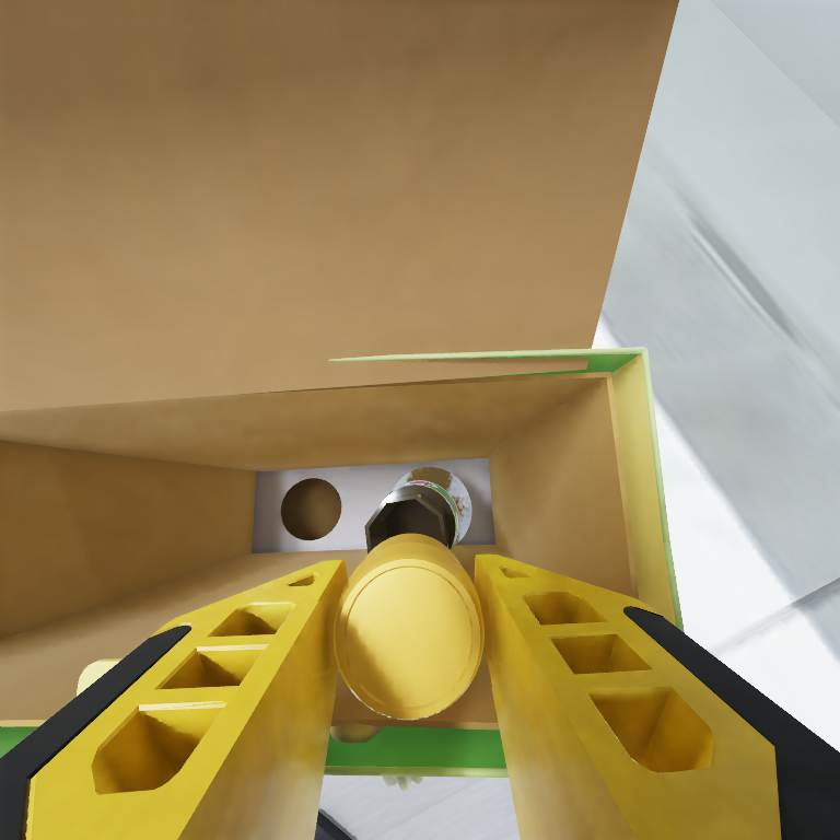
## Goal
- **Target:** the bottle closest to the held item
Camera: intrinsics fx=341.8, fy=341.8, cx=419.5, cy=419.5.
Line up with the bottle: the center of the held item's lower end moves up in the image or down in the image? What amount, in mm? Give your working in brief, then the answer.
Leading end at (410, 591), bottle at (405, 537)
Gap along the axis ≈ 6.1 mm
Pushed straight on, it lands at (412, 585)
Its miss has a component of 48.3 px down in the image
Scale that way ≈ 3.27 px/mm
Offset = 48.3 / 3.27 = 14.8 mm
So: Up, 14.8 mm
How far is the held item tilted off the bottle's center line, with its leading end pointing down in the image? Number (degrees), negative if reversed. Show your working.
Leading end at (410, 591)
30 mm back along its center line: (409, 628)
If it were straight, that would be at (395, 632)
The difference has a component of 4.5 px up in the image
At about 5.07 px/mm, that's 4.5 / 5.07 = 0.9 mm
Its rear end leans asin(0.9 / 30) = 2° that way, so its leading end points down in the image
So: +2
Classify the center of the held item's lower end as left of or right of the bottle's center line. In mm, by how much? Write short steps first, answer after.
Leading end at (410, 591), bottle at (405, 537)
Gap along the axis ≈ 6.1 mm
Pushed straight on, it lands at (412, 585)
Its miss has a component of 7.7 px right
Scale that way ≈ 3.06 px/mm
Offset = 7.7 / 3.06 = 2.5 mm
So: Right, 2.5 mm
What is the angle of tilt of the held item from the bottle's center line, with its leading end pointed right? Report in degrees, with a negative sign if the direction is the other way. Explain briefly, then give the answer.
Leading end at (410, 591)
30 mm back along its center line: (409, 628)
If it were straight, that would be at (395, 632)
The difference has a component of 13.3 px right
At about 4.58 px/mm, that's 13.3 / 4.58 = 2.9 mm
Its rear end leans asin(2.9 / 30) = 6° that way, so its leading end points left
So: -6
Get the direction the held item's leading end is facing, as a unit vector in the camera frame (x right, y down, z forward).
[-0.01, 0.22, 0.98]
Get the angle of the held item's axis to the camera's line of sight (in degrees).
14 degrees
